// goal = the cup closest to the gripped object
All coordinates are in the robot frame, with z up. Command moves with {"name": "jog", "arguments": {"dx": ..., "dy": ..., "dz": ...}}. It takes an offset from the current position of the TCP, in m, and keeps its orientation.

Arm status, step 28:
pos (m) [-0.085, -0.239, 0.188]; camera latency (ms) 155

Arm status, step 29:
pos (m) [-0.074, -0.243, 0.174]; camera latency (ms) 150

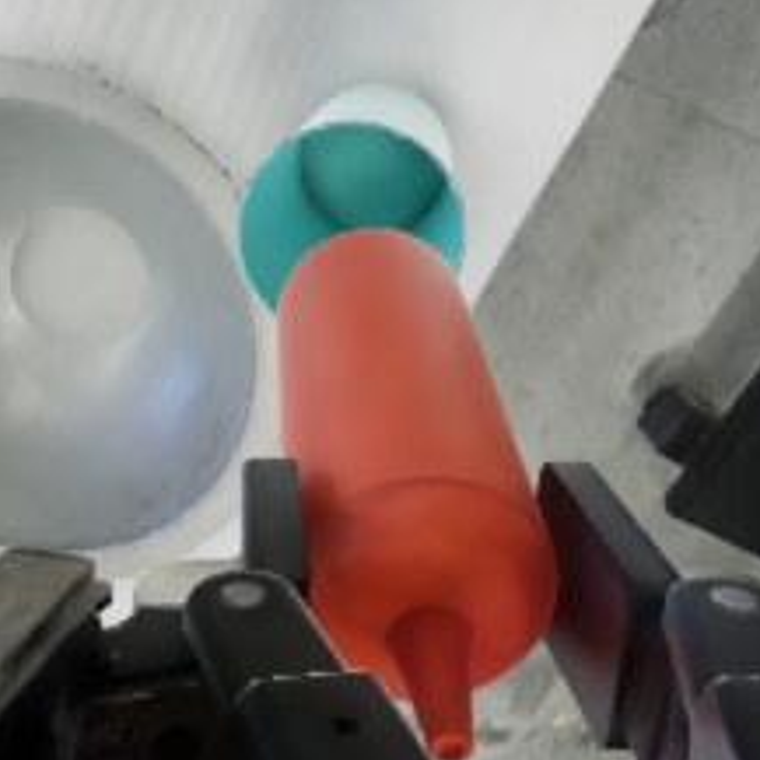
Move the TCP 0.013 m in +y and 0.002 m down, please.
{"name": "jog", "arguments": {"dx": 0.000, "dy": 0.013, "dz": -0.002}}

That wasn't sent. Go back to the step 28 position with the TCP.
{"name": "jog", "arguments": {"dx": -0.011, "dy": 0.004, "dz": 0.014}}

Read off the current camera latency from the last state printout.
150 ms
